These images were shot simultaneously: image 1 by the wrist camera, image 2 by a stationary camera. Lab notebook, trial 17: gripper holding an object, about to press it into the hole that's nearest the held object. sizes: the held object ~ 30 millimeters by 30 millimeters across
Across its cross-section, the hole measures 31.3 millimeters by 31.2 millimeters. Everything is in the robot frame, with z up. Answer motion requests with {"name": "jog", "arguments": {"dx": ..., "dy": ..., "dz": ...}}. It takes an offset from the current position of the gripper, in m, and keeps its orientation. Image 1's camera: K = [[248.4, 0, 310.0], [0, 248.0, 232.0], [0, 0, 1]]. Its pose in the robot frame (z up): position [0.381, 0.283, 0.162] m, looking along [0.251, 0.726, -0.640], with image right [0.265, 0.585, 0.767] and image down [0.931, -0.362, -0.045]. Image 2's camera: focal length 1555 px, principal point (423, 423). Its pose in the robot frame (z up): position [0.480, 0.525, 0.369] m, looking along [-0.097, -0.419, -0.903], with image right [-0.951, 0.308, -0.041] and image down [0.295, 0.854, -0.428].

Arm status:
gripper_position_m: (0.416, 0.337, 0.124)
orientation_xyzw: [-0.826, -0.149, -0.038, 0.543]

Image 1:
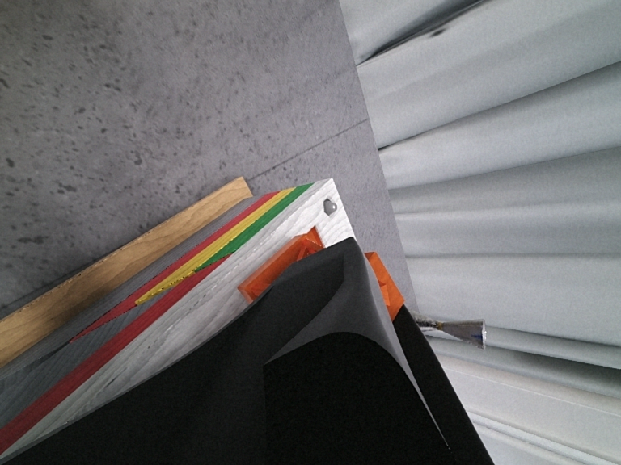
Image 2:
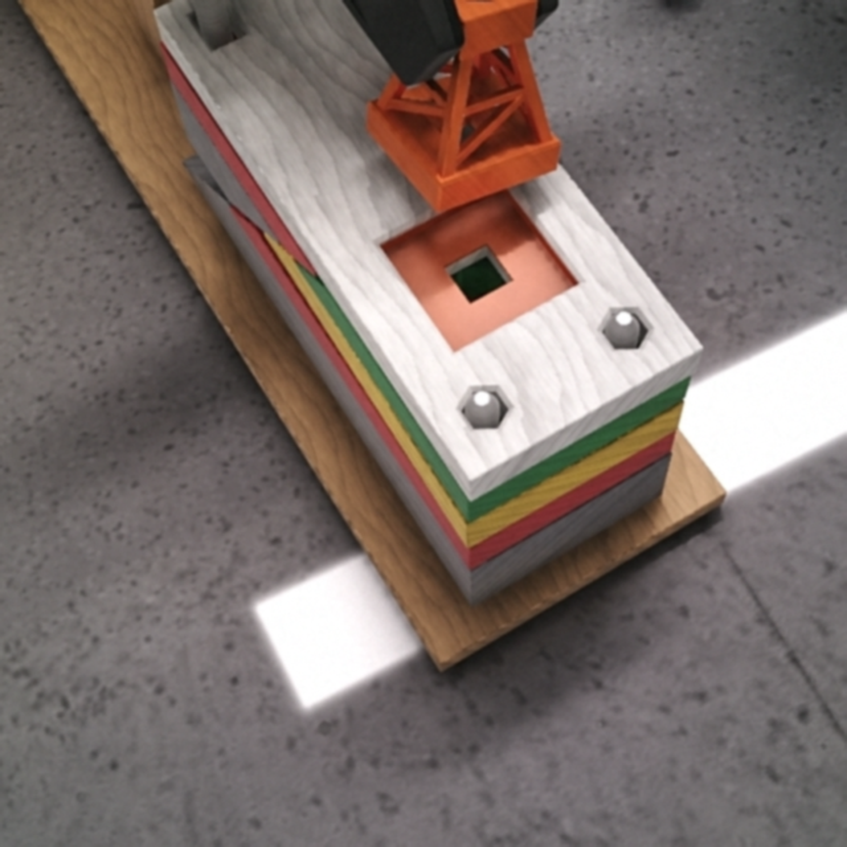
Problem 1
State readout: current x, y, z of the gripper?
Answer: (0.416, 0.337, 0.124)
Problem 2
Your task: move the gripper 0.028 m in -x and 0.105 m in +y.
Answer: {"name": "jog", "arguments": {"dx": -0.028, "dy": 0.105, "dz": 0.000}}
